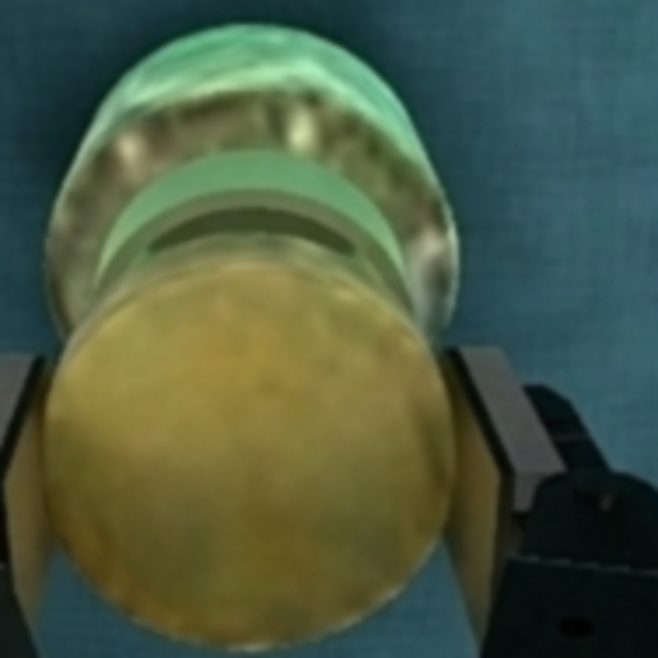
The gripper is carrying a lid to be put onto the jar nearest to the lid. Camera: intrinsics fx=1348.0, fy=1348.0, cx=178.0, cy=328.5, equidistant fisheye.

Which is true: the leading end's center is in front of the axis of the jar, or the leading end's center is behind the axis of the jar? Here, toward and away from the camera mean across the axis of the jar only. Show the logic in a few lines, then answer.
Leading end at x=247, y=421, jar at x=251, y=340
Gap along the axis ≈ 13.9 mm
Pushed straight on, it lands at x=247, y=364
Its miss has a component of 23.6 px away from the viewer
Scale that way ≈ 6.78 px/mm
Offset = 23.6 / 6.78 = 3.5 mm
So: Behind
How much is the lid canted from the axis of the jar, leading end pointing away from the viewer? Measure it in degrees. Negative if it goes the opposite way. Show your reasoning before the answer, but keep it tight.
If it were straight, the lid would be seen about 32° from end-on
It's seen about 22° from end-on
Its back end leans 32 - 22 = 10° toward the viewer, so its leading end points away from the viewer
So: 10
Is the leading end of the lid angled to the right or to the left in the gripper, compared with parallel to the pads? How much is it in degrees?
0°
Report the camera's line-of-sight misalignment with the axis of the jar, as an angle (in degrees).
29°
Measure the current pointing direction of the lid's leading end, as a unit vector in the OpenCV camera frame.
[0.04, -0.31, 0.95]
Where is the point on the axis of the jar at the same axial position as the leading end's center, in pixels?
x=250, y=397
